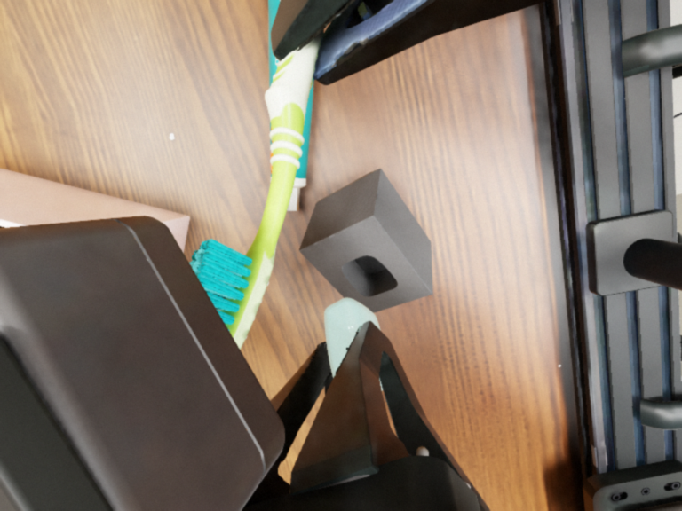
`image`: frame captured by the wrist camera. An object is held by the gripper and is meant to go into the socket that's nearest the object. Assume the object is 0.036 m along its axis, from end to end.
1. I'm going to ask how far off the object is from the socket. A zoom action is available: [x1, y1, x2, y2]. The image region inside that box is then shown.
[280, 210, 430, 360]
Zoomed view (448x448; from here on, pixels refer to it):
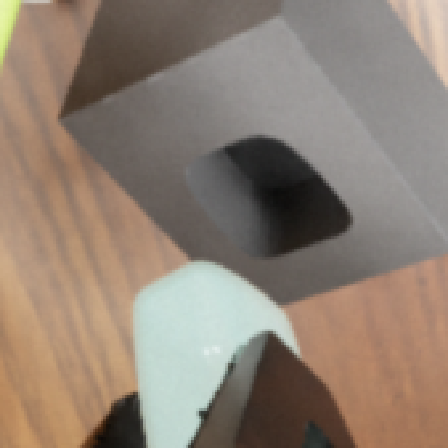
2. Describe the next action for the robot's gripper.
Swing the object's tail end 16° to the left, pivoting on its leading end. Move the object 6 mm to the right and 11 mm nearer to the camera. Then guide it straight in.
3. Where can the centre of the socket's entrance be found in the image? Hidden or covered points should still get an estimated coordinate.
(265, 199)
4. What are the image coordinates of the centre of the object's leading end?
(206, 298)
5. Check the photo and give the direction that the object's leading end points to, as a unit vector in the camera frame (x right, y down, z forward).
[-0.12, -0.71, 0.69]
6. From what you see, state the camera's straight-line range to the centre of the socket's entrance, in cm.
16.3 cm
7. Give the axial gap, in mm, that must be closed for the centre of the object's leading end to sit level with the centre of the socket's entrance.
12 mm
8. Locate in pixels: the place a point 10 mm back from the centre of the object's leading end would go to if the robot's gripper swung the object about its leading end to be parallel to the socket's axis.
(196, 353)
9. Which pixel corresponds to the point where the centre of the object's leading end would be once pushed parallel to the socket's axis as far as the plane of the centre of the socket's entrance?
(216, 238)
